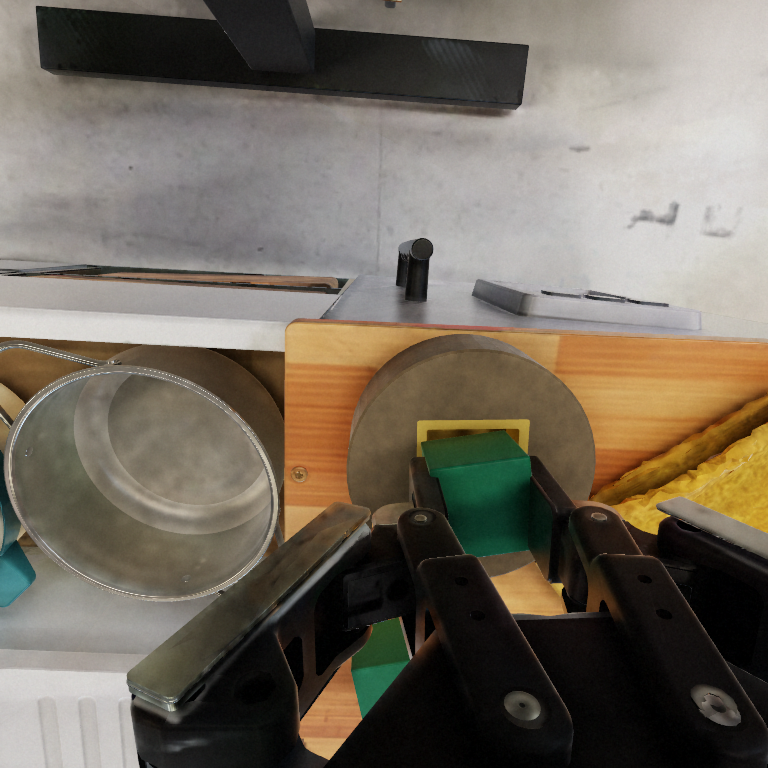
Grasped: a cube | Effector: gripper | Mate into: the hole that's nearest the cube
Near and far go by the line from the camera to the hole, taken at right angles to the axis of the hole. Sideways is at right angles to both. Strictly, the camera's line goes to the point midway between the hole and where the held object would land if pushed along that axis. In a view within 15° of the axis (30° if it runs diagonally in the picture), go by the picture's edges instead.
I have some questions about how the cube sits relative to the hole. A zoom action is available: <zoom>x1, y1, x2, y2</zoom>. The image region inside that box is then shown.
<zoom>370, 420, 560, 610</zoom>
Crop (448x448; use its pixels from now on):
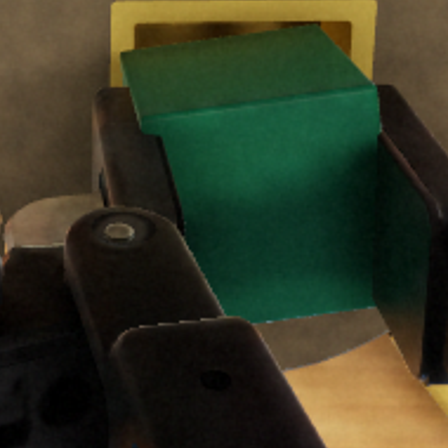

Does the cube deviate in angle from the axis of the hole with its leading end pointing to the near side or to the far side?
Far side

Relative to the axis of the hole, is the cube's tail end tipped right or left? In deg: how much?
2° right

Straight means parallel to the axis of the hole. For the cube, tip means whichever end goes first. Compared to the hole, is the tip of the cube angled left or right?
Left.

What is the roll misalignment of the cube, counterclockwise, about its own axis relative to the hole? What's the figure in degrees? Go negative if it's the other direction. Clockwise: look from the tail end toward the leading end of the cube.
7

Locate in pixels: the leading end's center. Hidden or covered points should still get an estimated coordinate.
(229, 131)

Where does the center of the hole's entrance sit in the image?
(239, 123)

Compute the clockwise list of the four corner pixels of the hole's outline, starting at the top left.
(133, 22), (352, 20), (340, 218), (130, 221)

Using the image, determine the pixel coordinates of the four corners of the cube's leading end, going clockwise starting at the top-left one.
(118, 50), (318, 22), (337, 210), (142, 238)

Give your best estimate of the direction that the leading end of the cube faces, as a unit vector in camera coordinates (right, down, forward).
[-0.02, -0.18, 0.98]

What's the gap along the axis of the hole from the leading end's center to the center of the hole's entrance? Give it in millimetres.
2 mm

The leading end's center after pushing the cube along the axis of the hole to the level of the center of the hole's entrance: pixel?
(227, 126)
